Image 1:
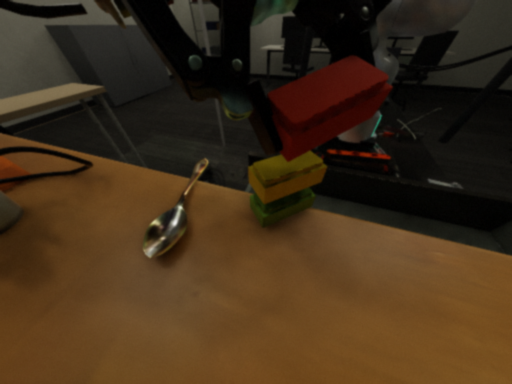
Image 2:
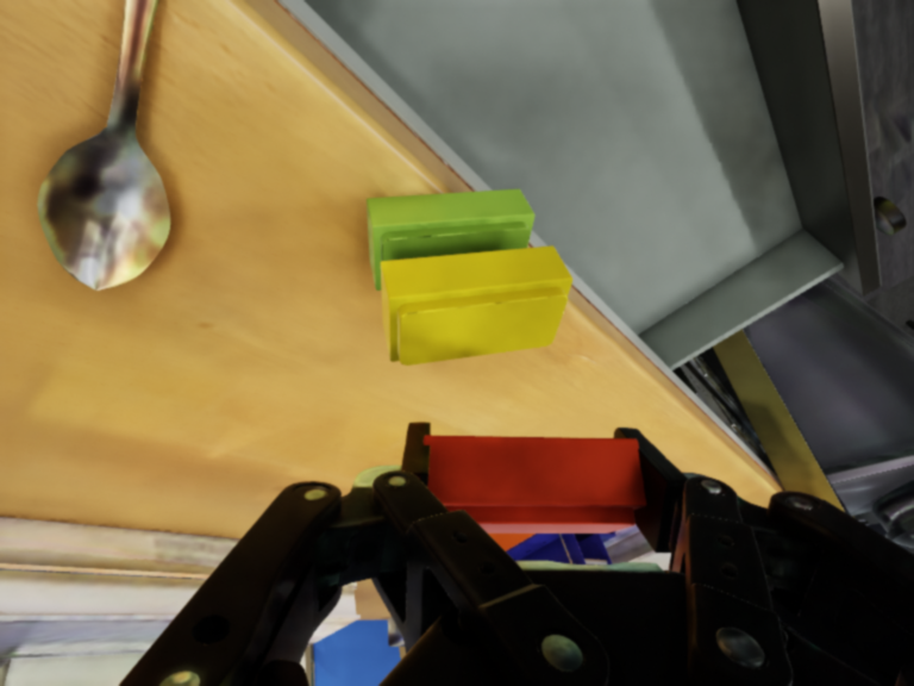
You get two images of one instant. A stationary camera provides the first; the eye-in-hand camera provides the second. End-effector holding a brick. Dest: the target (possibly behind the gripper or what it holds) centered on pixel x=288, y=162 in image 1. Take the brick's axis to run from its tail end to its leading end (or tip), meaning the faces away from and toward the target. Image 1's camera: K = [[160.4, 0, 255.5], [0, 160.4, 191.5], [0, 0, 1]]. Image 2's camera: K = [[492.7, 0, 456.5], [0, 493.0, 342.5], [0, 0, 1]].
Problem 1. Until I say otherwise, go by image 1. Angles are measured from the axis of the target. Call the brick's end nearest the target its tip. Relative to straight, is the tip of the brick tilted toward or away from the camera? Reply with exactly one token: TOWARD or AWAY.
AWAY
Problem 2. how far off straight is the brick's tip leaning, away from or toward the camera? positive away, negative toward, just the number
+19.4°
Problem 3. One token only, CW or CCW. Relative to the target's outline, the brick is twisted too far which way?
CCW
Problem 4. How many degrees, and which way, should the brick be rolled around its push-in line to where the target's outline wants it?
2.5° clockwise.
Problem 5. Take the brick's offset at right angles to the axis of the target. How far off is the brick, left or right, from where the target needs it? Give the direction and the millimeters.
13.2 mm right
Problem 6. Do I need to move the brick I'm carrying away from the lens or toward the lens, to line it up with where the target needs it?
I need to move it away from the lens.
